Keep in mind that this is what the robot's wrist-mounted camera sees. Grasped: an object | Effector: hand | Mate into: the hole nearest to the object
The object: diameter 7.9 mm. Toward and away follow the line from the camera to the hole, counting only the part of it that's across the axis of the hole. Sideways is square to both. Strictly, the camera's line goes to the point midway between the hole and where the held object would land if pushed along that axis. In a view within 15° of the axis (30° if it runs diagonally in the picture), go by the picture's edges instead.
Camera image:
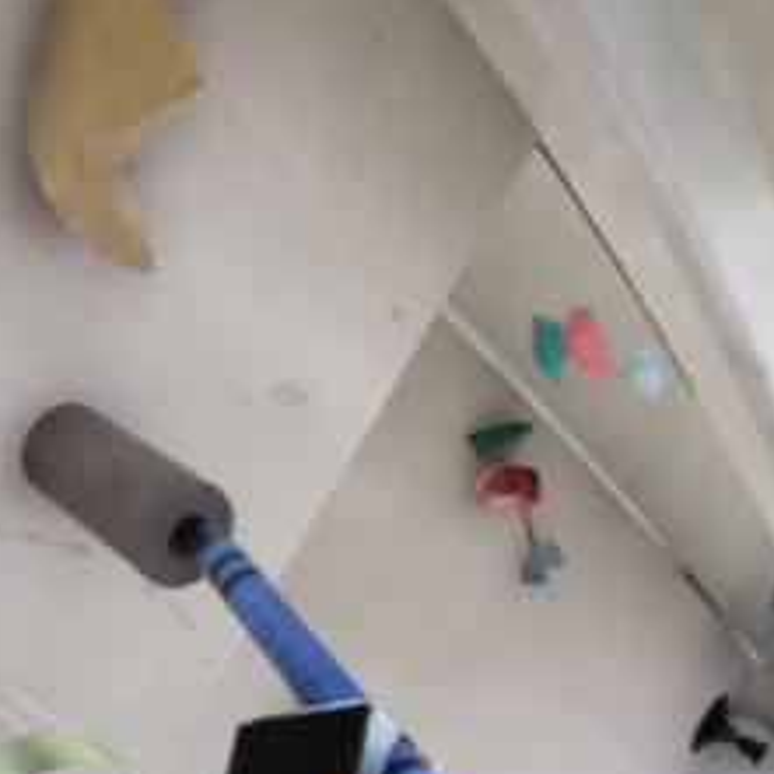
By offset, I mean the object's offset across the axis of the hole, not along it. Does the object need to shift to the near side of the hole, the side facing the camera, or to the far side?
far
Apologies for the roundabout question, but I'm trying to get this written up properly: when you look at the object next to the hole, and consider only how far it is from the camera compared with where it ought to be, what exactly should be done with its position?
Move it farther from the camera
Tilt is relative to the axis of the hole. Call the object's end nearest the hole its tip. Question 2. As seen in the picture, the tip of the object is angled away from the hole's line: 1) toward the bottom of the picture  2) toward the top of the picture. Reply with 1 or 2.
2
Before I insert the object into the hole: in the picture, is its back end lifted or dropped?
Dropped
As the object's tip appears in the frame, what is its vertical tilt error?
Tip tilted up
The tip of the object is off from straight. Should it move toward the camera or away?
toward
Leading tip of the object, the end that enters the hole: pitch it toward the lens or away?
Toward the lens
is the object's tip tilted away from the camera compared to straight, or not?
yes
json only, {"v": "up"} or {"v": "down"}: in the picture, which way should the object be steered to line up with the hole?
{"v": "down"}
